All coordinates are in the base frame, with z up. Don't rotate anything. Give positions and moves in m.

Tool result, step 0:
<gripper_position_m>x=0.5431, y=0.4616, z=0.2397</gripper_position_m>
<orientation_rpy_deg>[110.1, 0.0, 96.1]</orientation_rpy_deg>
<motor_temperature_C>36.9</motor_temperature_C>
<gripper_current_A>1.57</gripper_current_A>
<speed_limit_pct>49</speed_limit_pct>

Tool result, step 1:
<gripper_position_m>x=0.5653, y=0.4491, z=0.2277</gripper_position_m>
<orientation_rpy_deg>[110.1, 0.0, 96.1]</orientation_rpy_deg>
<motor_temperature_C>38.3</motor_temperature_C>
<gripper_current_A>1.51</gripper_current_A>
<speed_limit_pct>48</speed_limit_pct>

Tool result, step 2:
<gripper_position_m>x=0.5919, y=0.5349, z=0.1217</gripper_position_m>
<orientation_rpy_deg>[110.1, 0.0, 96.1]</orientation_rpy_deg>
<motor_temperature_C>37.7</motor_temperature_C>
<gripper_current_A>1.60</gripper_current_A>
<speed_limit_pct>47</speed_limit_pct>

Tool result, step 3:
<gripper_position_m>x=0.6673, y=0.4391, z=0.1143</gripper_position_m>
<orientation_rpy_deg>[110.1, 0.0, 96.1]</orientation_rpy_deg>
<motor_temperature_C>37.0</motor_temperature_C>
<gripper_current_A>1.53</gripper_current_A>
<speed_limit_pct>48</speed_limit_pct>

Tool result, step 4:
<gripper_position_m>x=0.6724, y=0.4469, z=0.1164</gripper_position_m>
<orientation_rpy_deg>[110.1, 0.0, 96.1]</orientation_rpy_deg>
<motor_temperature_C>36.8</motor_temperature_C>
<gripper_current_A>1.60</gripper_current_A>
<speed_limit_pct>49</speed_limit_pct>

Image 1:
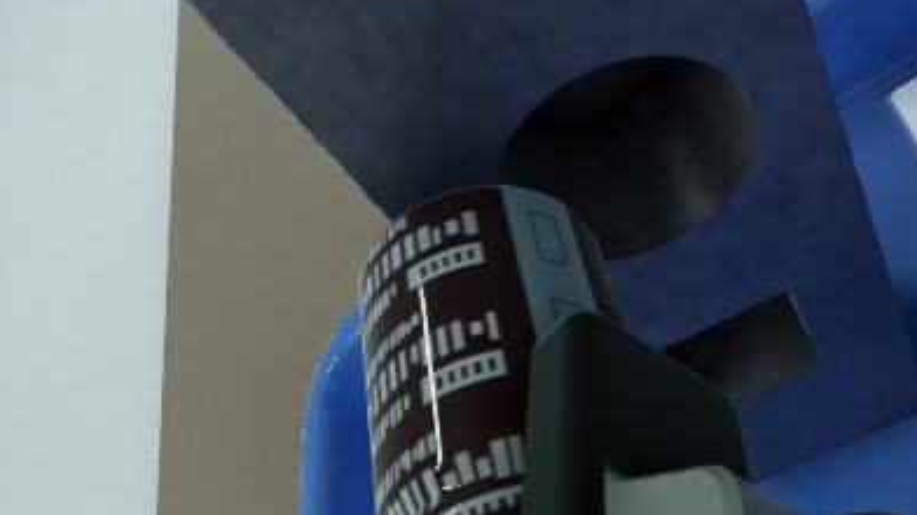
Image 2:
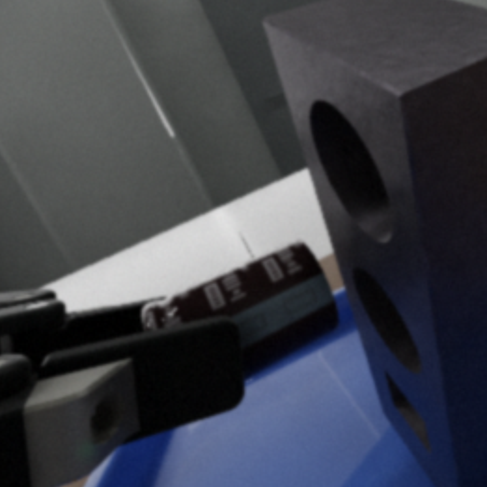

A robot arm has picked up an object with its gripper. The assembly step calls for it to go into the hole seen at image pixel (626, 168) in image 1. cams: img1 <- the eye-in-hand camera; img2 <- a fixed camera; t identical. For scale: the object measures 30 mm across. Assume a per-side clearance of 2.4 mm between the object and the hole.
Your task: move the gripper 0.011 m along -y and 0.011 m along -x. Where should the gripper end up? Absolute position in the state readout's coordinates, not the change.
x=0.6614, y=0.4359, z=0.1164
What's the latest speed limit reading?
49%
